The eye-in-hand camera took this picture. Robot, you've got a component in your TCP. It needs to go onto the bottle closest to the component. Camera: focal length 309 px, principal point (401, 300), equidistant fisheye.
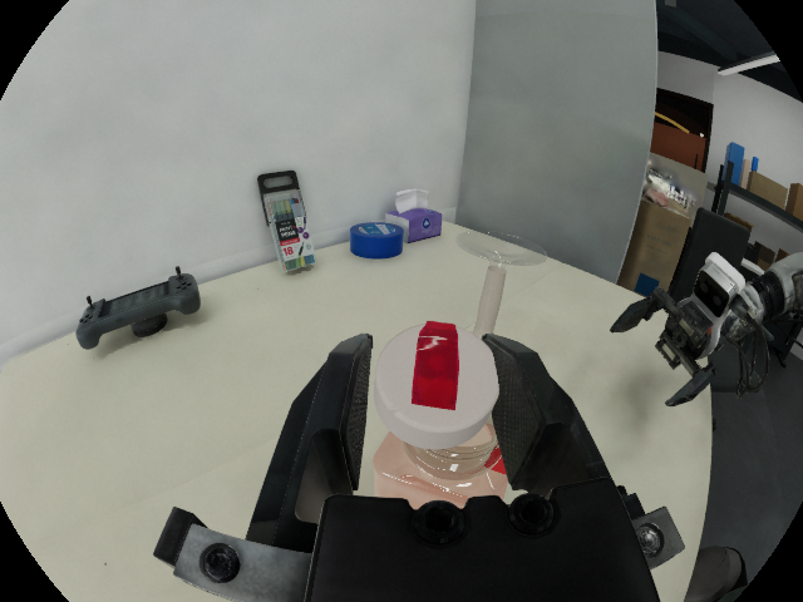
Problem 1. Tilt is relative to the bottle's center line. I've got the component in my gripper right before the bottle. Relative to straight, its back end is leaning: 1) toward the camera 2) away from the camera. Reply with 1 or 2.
1
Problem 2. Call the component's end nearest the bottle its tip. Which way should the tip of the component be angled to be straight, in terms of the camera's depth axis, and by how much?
Toward the camera, 17°
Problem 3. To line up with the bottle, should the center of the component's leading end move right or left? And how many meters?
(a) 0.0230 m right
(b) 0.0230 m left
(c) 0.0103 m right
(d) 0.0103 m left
c
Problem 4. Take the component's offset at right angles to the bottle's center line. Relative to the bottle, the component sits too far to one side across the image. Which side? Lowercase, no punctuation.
left
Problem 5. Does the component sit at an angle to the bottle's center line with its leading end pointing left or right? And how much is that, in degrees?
3° left
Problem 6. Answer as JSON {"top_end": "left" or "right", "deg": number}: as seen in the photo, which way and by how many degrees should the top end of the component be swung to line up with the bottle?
{"top_end": "left", "deg": 3}
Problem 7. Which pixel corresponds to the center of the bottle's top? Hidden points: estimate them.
(461, 408)
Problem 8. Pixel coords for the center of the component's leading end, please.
(434, 392)
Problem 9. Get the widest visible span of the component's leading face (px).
119
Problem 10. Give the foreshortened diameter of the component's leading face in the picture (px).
106
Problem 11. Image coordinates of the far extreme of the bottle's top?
(467, 375)
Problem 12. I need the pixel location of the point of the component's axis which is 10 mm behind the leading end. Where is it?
(438, 378)
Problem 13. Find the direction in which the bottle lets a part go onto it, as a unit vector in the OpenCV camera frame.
[-0.05, 0.87, 0.50]
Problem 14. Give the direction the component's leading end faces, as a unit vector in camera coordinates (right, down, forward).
[-0.02, 0.68, 0.73]
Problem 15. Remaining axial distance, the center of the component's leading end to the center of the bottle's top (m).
0.0077 m
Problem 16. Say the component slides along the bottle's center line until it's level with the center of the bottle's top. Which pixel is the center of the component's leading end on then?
(431, 407)
